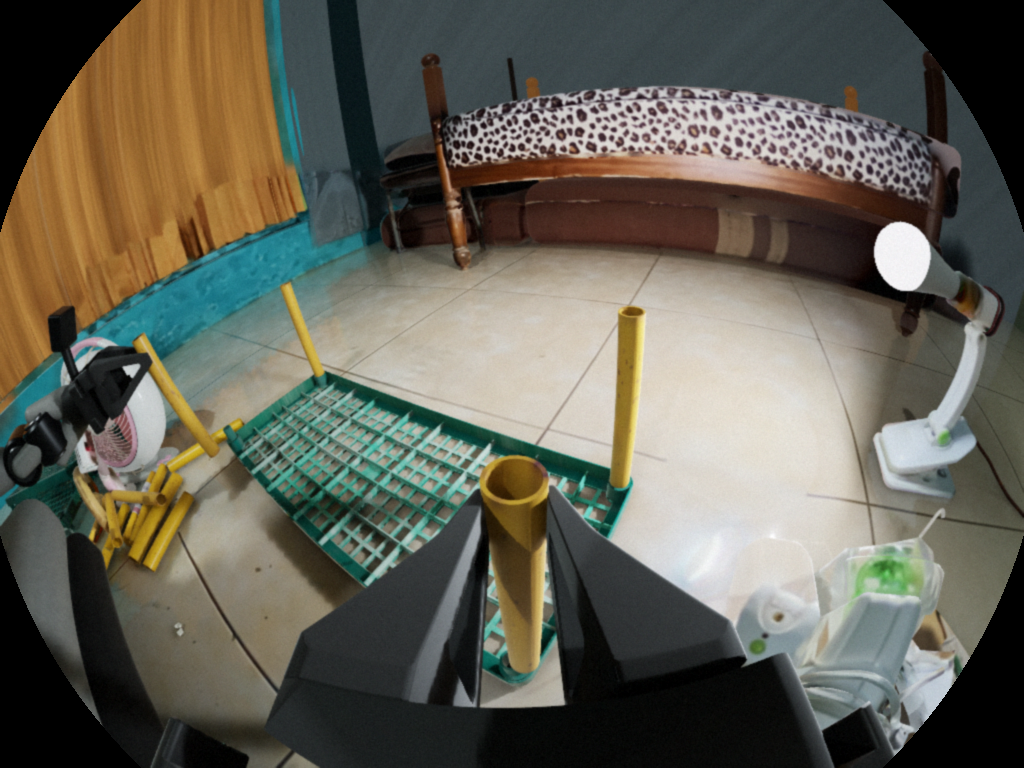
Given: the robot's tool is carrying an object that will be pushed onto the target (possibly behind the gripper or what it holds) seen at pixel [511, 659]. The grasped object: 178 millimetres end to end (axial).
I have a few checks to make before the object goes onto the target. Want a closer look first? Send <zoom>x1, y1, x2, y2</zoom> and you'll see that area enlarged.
<zoom>470, 610, 570, 710</zoom>
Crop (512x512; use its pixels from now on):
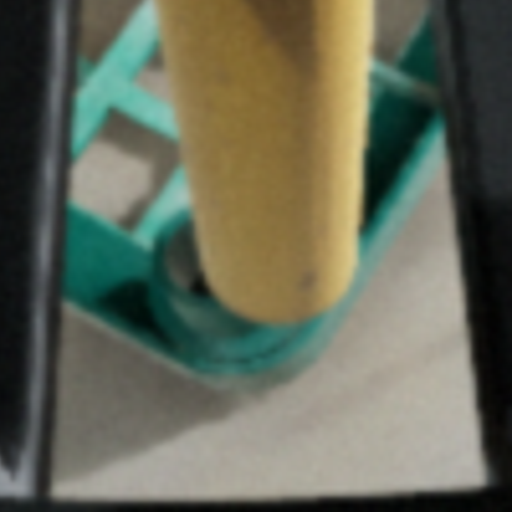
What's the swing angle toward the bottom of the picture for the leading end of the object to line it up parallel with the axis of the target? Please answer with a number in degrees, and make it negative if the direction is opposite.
-3
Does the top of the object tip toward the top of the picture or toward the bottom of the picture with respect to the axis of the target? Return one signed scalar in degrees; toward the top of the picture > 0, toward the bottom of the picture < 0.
3
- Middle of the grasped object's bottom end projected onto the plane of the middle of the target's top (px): (282, 263)
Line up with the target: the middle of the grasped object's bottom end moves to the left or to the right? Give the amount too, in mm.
Left, 9 mm
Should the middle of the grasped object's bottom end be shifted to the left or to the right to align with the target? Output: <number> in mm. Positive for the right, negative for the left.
-9
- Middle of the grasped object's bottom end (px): (279, 257)
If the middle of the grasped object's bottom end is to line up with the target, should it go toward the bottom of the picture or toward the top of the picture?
Up
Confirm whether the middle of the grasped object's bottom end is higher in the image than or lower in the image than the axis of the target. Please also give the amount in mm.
Lower, 2 mm
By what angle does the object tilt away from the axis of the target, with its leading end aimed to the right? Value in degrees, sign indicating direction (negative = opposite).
-5
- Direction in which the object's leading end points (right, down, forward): [0.04, 0.86, 0.51]
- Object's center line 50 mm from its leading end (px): (271, 135)
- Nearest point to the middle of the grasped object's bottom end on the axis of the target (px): (206, 248)
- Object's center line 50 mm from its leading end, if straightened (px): (234, 162)
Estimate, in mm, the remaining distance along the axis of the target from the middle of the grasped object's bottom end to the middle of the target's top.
Can't tell exactly when looking along the axis: roughly 0 to 15 mm. A look from the side would settle it.
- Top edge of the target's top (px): (210, 201)
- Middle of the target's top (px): (210, 255)
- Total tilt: 6°
